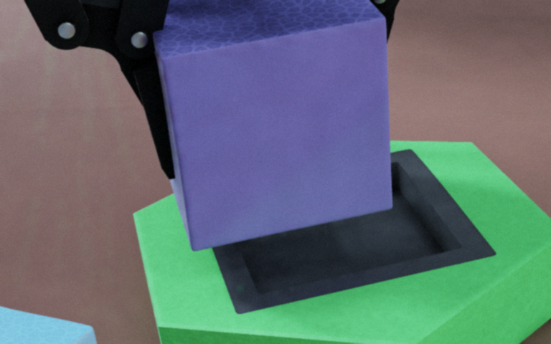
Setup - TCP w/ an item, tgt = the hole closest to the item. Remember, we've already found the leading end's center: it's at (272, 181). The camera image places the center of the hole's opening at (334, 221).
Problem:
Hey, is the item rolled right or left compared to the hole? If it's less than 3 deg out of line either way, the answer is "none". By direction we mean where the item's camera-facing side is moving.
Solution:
none
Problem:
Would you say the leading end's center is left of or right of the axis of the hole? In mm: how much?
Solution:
17.9 mm left
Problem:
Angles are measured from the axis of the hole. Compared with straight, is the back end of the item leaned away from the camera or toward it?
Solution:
Toward the camera
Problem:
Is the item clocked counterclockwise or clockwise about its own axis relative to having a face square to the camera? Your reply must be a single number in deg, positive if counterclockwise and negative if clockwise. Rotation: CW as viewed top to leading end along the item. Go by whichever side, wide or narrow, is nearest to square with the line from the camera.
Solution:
10
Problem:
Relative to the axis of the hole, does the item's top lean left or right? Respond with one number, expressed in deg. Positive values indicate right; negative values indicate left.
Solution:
1
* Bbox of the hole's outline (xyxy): [218, 161, 468, 294]
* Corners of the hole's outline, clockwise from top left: (218, 199), (397, 161), (468, 246), (257, 294)
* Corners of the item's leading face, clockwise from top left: (162, 156), (338, 121), (398, 209), (191, 253)
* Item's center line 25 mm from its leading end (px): (264, 109)
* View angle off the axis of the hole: 61 deg
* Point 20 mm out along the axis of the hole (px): (328, 165)
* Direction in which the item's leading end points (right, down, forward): [0.10, 0.86, 0.50]
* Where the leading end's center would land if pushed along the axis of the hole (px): (278, 228)
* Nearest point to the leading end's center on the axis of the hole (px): (329, 174)
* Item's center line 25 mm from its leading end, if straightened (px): (262, 107)
